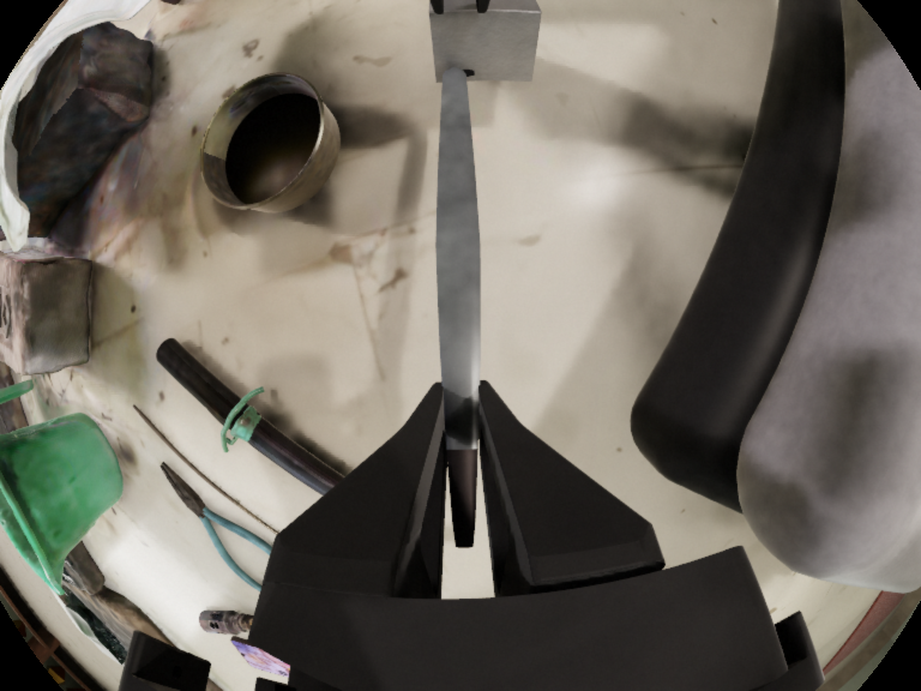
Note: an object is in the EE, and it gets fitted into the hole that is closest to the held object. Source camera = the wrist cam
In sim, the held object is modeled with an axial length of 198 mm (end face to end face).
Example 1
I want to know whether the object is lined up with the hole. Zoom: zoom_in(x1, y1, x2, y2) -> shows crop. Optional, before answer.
zoom_in(380, 20, 500, 140)
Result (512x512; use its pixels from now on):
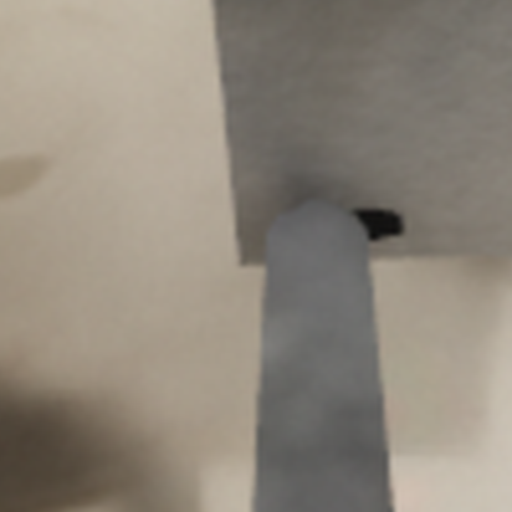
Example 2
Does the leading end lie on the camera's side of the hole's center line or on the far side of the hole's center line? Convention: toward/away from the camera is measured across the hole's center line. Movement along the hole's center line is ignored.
camera's side
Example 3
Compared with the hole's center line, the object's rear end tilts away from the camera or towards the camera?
away
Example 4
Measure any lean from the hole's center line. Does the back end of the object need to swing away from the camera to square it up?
No
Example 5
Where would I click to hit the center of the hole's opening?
(348, 225)
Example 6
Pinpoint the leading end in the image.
(316, 212)
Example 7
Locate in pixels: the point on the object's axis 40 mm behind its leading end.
(322, 433)
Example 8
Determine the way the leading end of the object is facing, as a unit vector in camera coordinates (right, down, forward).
[-0.02, -0.98, 0.19]
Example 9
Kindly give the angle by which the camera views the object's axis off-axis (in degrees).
35°
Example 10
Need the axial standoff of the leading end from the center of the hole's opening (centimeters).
0.10 cm
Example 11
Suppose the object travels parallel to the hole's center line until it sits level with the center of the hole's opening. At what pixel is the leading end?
(316, 207)
